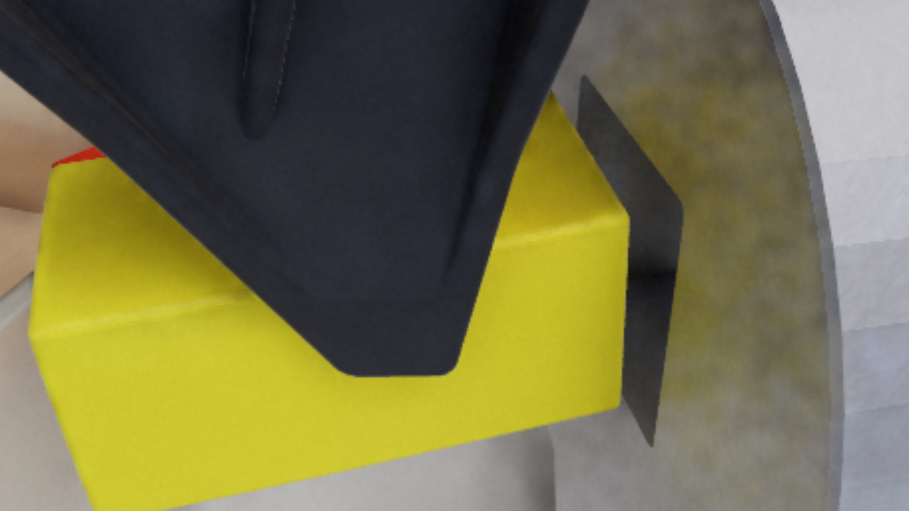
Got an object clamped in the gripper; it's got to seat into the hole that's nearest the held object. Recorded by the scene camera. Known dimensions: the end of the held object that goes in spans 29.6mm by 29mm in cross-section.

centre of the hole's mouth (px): (615, 252)
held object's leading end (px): (585, 242)
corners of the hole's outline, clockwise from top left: (581, 69), (685, 206), (652, 454), (564, 284)
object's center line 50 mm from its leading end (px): (162, 324)
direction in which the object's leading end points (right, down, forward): [0.97, -0.16, 0.20]
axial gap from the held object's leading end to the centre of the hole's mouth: 2.6 mm
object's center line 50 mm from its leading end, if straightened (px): (156, 290)
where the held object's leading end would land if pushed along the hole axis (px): (606, 239)

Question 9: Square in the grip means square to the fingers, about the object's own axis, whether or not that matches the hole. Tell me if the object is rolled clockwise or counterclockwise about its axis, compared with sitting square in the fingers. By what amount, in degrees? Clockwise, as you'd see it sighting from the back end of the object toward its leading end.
clockwise, 5.0°

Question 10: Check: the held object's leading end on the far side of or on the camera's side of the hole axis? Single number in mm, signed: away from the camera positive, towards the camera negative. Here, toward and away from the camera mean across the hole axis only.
2.7

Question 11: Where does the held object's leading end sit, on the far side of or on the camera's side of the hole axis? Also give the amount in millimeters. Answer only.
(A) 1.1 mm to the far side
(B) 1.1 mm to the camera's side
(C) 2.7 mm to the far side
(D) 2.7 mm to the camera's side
C

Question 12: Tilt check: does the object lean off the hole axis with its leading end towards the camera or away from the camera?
towards

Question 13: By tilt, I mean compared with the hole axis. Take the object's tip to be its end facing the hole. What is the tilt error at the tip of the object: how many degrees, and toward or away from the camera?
2.2° toward the camera

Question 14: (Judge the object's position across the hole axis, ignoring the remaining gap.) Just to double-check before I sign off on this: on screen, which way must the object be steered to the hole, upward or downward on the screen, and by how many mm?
Downward, 1.6 mm

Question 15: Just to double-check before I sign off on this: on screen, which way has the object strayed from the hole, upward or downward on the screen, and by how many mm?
Upward, 1.6 mm

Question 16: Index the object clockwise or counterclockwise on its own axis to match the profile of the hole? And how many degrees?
counterclockwise, 4.1°

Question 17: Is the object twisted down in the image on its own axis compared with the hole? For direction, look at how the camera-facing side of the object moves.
yes

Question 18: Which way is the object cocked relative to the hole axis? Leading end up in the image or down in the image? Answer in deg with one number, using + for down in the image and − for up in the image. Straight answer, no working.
-4.4
